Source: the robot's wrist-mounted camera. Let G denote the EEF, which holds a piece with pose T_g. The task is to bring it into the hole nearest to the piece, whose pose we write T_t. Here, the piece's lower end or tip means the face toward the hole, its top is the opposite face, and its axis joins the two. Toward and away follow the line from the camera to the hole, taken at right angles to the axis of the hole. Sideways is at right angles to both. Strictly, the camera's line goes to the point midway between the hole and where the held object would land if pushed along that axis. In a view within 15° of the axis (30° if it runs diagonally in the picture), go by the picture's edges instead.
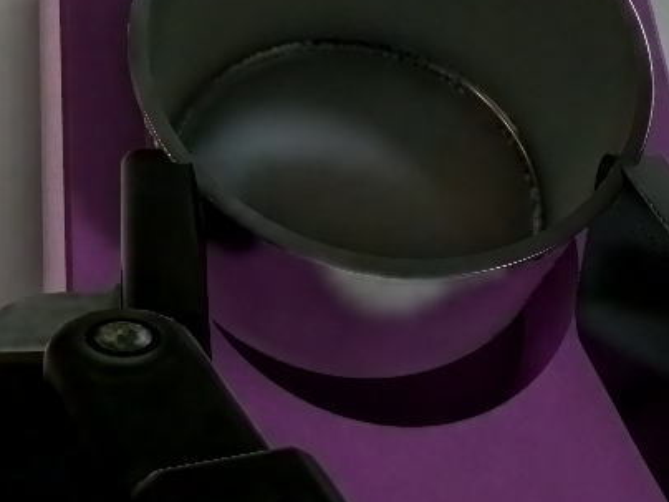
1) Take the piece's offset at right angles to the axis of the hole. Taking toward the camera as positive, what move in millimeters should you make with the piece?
-4.3 mm
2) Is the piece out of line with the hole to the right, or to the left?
left
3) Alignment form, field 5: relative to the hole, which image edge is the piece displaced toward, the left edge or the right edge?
Left edge
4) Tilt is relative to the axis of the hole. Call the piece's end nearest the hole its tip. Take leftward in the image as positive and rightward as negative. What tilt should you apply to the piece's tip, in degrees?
8°
